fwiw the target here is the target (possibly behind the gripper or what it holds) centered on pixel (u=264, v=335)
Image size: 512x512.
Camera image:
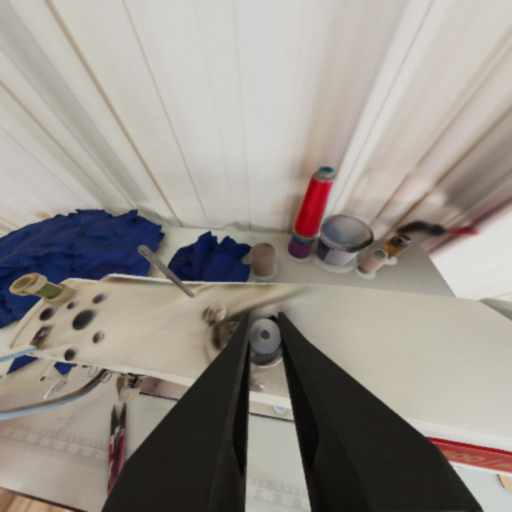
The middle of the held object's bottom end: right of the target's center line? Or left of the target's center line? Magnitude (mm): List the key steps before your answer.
Lower end at [264, 337], target at [264, 335]
Gap along the axis ≈ 1.1 mm
Pushed straight on, it lands at [264, 337]
Its miss has a component of 0.3 px right
Scale that way ≈ 1.4 px/mm
Offset = 0.3 / 1.4 = 0.2 mm
=> 0.2 mm right
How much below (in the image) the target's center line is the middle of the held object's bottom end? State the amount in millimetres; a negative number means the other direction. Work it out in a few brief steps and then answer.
Lower end at [264, 337], target at [264, 335]
Gap along the axis ≈ 1.1 mm
Pushed straight on, it lands at [264, 337]
Its miss has a component of 2.5 px down in the image
Scale that way ≈ 1.58 px/mm
Offset = 2.5 / 1.58 = 1.6 mm
=> 1.6
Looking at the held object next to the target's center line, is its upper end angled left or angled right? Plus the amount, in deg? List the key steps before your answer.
Lower end at [264, 337]
10 mm back along its center line: [264, 334]
If it were straight, that would be at [265, 335]
The difference has a component of 0.2 px left
At about 1.54 px/mm, that's 0.2 / 1.54 = 0.1 mm
Its upper end leans asin(0.1 / 10) = 1° that way, so its lower end points right
=> 1° left
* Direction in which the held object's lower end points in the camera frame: [0.04, 0.62, 0.79]
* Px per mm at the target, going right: 1.4
